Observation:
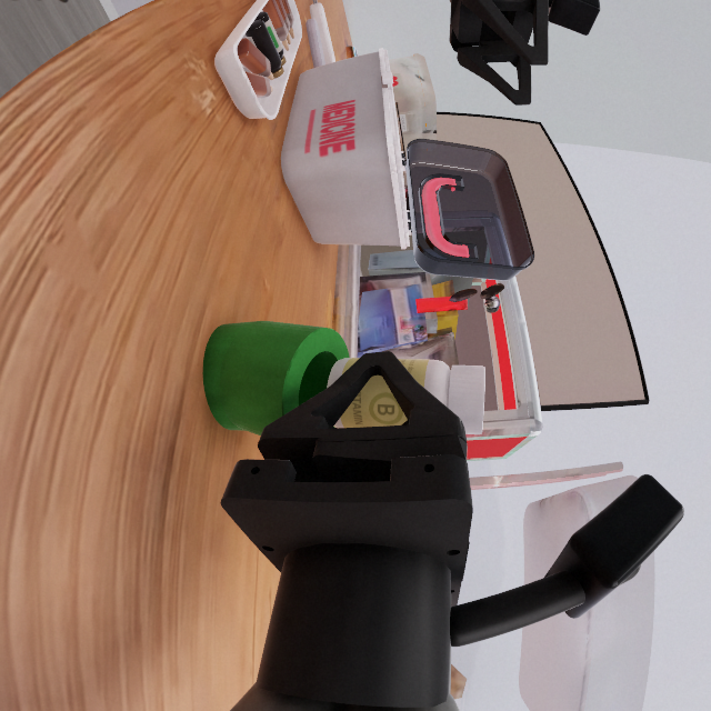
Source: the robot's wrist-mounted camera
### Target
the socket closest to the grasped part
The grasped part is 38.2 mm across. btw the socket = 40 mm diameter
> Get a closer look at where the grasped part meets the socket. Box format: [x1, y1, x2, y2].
[200, 200, 520, 520]
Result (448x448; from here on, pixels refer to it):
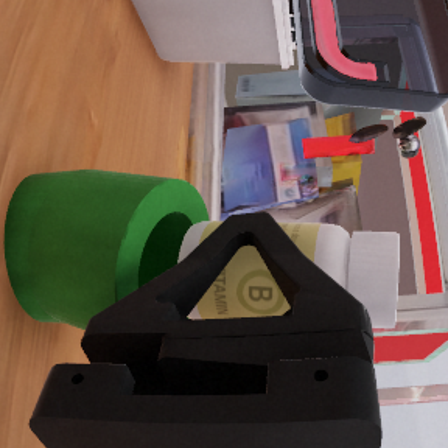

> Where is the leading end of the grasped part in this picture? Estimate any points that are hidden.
[193, 271]

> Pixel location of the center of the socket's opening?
[170, 266]

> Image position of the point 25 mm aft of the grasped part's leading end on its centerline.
[257, 274]

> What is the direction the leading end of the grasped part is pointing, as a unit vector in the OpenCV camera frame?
[-0.94, -0.02, 0.33]

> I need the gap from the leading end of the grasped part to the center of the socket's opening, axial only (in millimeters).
4.1

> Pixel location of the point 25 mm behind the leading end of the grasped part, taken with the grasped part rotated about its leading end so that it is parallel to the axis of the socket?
[254, 283]

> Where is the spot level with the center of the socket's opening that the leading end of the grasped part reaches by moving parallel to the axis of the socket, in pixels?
[184, 269]

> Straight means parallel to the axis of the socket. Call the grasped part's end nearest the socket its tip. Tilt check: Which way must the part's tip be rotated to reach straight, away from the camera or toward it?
The tip must be rotated 5.8° away from the camera.

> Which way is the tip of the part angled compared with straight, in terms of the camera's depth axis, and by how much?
Toward the camera, 5.8°

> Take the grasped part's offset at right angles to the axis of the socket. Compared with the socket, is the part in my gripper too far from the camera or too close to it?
It's too far from the camera.

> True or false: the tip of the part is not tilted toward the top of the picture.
True

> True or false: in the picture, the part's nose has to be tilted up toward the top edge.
True
